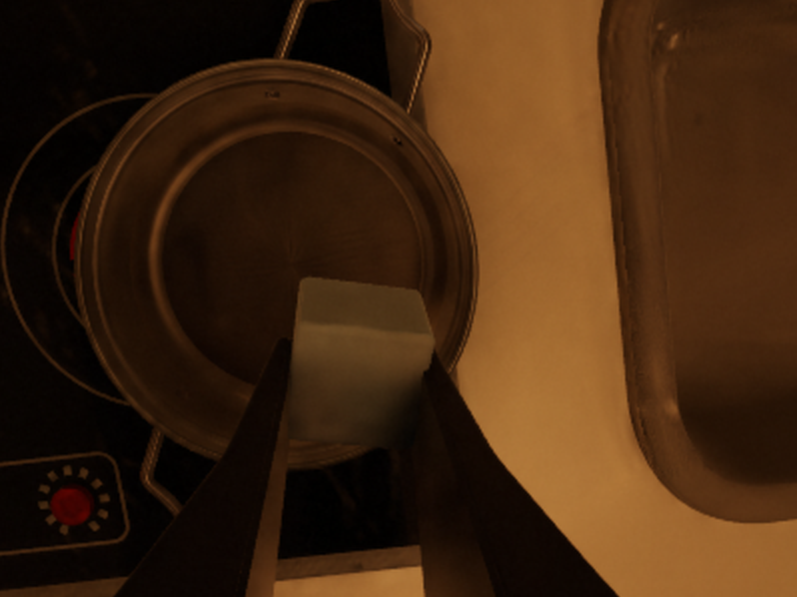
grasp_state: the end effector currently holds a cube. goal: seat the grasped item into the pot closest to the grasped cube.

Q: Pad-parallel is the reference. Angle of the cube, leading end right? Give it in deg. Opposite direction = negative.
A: 0
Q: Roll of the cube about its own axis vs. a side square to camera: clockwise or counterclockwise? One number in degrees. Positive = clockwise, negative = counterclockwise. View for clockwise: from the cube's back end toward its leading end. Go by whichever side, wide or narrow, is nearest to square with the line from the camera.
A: 11
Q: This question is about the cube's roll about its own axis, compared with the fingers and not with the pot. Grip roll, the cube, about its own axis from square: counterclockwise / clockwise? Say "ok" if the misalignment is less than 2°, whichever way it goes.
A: clockwise
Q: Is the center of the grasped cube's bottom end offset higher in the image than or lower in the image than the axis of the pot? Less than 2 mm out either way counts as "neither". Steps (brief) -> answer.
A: Leading end at [353, 334], pot at [274, 274]
Gap along the axis ≈ 27.6 mm
Pushed straight in, it lands at [359, 313]
Its miss has a component of 39.3 px down in the image
Scale that way ≈ 4.04 px/mm
Offset = 39.3 / 4.04 = 9.7 mm
=> lower
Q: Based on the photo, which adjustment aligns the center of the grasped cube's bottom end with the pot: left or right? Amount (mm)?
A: left, 20.9 mm
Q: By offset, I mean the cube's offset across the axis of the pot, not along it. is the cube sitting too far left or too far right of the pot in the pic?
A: too far right
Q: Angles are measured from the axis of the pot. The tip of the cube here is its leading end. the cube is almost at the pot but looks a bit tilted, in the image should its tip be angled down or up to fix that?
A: its tip should be angled down.
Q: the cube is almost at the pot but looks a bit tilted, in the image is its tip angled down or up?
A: its tip is angled up.
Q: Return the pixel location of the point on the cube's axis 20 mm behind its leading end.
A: [357, 382]
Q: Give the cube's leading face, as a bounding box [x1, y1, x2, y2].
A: [288, 273, 422, 389]
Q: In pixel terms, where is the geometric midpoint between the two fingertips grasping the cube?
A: [346, 347]
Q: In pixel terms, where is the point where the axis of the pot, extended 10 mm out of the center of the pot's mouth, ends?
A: [267, 278]
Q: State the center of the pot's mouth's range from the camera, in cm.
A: 17.2 cm
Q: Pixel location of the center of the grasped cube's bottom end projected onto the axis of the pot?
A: [252, 287]
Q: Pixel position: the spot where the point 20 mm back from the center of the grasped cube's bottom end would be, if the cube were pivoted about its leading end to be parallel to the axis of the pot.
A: [348, 354]
